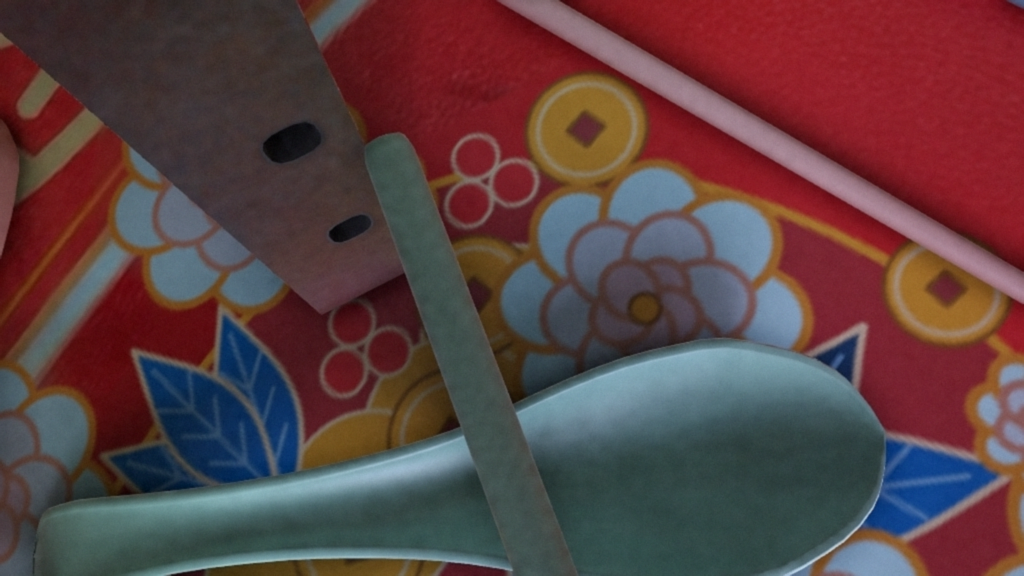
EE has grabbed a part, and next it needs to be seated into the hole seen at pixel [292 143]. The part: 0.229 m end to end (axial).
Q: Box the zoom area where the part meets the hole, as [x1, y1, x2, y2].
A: [210, 40, 520, 350]
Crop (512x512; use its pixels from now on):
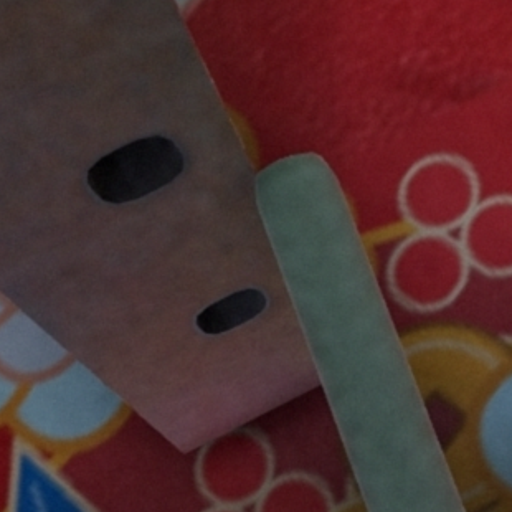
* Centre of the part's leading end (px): (287, 165)
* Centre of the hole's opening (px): (136, 170)
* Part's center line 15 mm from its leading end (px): (357, 350)
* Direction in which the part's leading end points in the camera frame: [-0.36, -0.90, 0.24]
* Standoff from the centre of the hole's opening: 4 mm
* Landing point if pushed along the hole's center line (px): (265, 123)
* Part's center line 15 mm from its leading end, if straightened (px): (380, 337)
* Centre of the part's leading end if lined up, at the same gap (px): (158, 214)

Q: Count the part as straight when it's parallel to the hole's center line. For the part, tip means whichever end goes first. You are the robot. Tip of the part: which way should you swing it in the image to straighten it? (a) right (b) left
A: b

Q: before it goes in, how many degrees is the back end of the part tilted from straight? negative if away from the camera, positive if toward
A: -2°

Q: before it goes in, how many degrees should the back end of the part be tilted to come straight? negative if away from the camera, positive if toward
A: +2°

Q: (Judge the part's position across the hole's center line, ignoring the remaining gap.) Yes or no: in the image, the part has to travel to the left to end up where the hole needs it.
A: Yes

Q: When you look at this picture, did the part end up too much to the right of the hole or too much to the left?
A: right

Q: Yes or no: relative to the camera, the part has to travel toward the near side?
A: Yes

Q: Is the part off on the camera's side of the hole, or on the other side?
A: the other side
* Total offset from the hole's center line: 10 mm
